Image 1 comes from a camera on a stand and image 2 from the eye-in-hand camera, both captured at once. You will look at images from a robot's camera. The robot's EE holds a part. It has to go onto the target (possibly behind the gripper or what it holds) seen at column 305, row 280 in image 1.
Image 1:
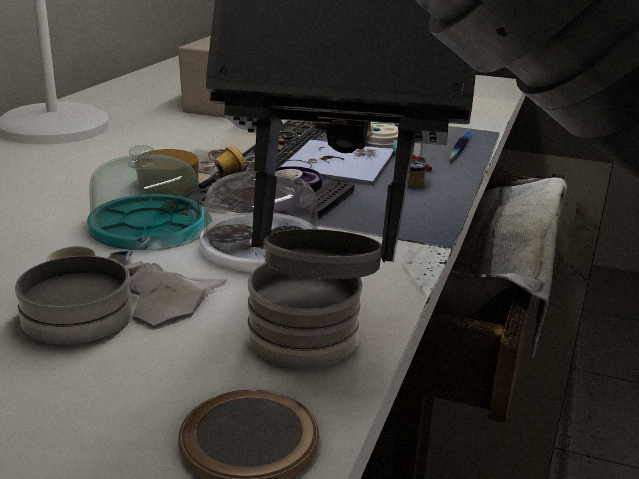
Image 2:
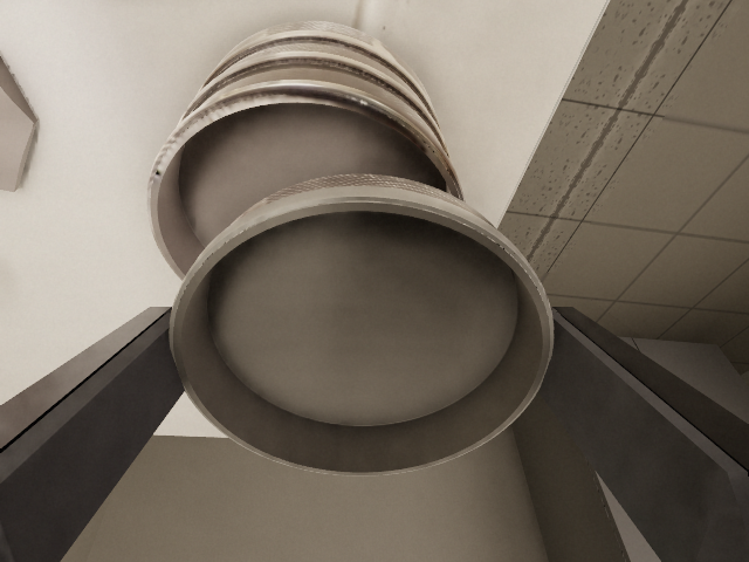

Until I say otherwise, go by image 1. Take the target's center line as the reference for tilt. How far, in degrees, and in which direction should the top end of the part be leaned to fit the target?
1.7° to the left
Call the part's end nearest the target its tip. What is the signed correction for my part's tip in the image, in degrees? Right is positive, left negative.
1.7°
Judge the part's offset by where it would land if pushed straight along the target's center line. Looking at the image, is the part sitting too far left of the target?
No
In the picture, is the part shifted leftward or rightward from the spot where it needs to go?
It's shifted rightward.
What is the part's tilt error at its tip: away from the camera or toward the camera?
The tip is off by 12.3° toward the camera.
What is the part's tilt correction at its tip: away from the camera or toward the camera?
The tip needs 12.3° away from the camera.
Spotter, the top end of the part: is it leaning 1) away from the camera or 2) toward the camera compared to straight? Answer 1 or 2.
1
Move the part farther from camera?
Yes
